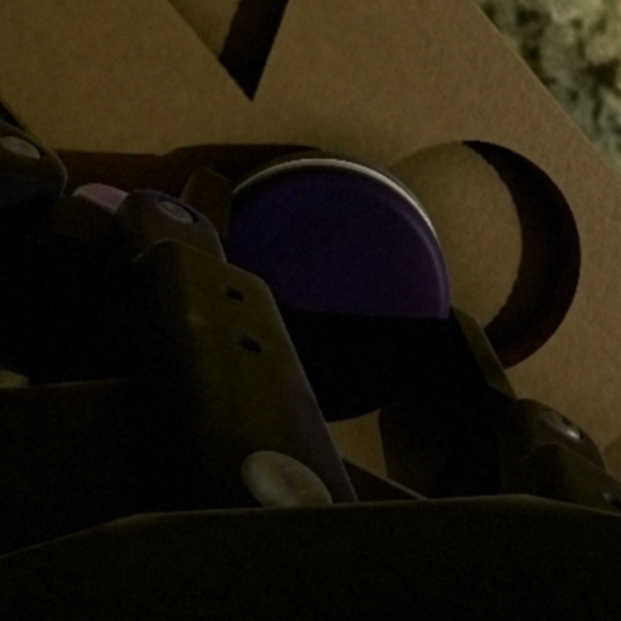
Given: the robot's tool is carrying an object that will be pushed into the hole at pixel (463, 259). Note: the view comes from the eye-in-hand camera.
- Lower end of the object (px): (318, 269)
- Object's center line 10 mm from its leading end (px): (318, 291)
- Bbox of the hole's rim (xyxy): [345, 141, 579, 377]
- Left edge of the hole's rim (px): (345, 261)
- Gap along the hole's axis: 3 mm
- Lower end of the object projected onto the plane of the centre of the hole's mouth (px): (317, 264)
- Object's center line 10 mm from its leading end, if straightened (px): (323, 285)
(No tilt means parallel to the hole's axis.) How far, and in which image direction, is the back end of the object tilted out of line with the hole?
4° to the left
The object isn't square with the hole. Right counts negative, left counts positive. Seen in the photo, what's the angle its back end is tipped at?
4°
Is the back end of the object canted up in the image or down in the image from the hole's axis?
Down
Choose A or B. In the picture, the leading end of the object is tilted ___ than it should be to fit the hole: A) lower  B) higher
B
